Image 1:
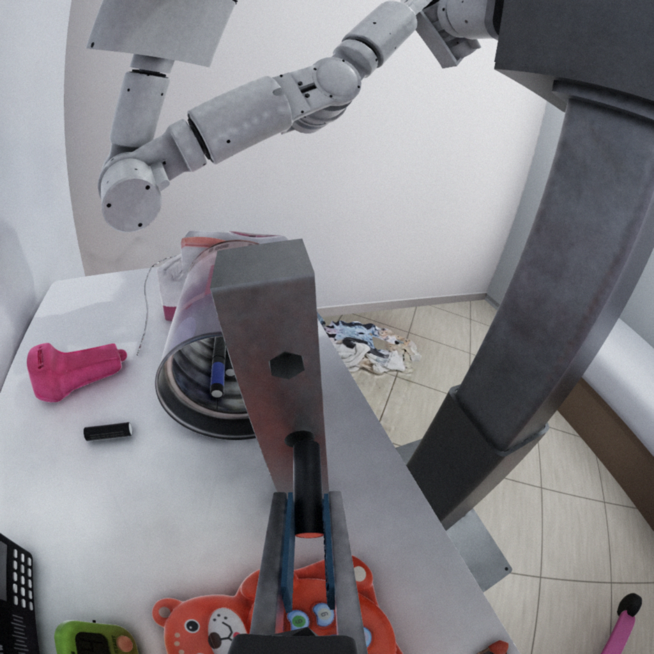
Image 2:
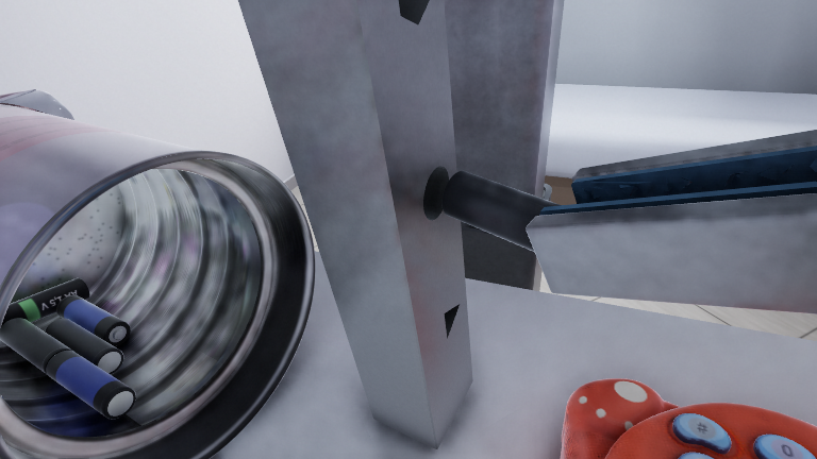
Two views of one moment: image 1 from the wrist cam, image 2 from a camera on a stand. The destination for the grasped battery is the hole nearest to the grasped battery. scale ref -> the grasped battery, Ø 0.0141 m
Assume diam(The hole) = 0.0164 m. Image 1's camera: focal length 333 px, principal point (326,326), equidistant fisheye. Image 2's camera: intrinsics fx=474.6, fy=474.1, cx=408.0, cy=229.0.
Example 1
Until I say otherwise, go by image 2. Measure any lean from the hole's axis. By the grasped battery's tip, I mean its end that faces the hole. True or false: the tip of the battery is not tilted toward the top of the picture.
False
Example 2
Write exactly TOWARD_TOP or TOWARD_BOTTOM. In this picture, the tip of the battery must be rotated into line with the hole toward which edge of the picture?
TOWARD_BOTTOM
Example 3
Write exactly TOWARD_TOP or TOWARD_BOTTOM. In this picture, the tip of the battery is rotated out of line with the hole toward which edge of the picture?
TOWARD_TOP
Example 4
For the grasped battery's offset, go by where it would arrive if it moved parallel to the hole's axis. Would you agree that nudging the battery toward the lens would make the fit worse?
No
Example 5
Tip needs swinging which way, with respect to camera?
Toward the camera.
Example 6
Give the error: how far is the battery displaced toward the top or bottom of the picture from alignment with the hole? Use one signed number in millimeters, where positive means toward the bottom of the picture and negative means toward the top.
-2 mm
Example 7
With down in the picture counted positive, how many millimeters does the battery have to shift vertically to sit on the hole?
2 mm
